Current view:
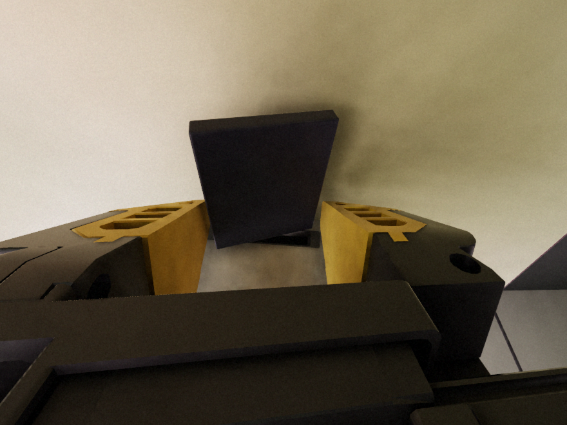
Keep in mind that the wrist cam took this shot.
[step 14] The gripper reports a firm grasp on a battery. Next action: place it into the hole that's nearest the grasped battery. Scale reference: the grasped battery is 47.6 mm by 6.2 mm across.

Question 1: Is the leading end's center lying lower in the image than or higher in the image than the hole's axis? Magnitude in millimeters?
0.3 mm higher
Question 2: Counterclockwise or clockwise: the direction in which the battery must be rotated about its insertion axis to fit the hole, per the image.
clockwise
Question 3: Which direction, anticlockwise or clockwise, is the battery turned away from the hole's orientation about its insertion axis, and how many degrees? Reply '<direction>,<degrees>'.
anticlockwise,18
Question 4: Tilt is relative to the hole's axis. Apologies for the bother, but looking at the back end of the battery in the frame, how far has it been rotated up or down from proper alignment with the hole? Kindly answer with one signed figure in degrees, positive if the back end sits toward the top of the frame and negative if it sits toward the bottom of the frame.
+16°
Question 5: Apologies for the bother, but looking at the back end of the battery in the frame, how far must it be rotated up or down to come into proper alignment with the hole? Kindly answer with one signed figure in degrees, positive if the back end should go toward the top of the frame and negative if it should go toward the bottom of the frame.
-16°
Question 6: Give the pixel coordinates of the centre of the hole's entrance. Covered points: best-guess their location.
[263, 235]
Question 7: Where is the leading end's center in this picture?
[265, 233]
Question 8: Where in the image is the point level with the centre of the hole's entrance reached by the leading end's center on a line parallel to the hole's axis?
[265, 234]
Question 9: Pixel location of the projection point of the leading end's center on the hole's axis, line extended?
[263, 233]
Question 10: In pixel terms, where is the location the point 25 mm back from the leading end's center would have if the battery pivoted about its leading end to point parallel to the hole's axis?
[266, 218]
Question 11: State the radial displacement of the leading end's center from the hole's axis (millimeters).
1.1
